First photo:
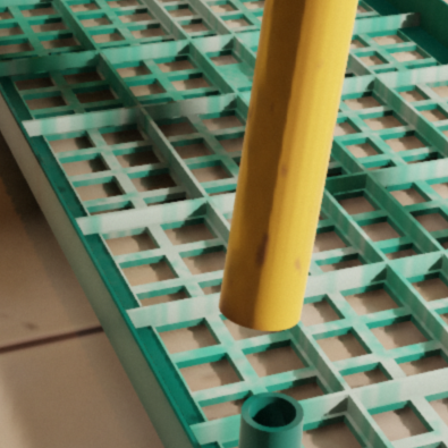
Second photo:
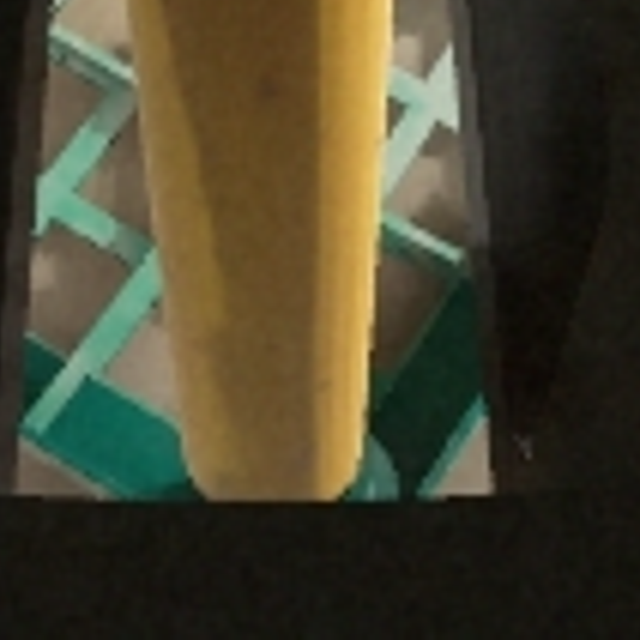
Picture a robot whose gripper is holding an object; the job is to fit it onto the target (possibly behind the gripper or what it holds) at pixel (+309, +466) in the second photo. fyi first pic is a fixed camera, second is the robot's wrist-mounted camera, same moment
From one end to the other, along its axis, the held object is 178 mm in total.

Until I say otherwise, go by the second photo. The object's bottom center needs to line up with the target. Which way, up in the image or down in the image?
Up
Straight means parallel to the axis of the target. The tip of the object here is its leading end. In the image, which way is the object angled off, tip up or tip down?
Tip down
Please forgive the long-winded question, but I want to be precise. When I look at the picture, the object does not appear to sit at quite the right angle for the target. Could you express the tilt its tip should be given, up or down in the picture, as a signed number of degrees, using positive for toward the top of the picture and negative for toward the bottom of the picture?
+9°
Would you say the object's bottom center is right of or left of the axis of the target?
Left
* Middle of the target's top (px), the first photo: (272, 411)
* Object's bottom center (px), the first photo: (259, 310)
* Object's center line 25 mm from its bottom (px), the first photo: (275, 214)
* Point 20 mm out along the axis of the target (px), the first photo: (277, 346)
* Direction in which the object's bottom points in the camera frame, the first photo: [-0.14, 0.90, 0.41]
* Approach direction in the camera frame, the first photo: [-0.04, 0.85, 0.53]
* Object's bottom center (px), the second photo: (272, 442)
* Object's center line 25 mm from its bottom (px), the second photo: (269, 363)
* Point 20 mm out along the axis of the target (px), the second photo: (309, 438)
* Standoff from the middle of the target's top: 30.1 mm
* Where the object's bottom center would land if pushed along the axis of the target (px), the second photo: (275, 485)
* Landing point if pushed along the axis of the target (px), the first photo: (253, 409)
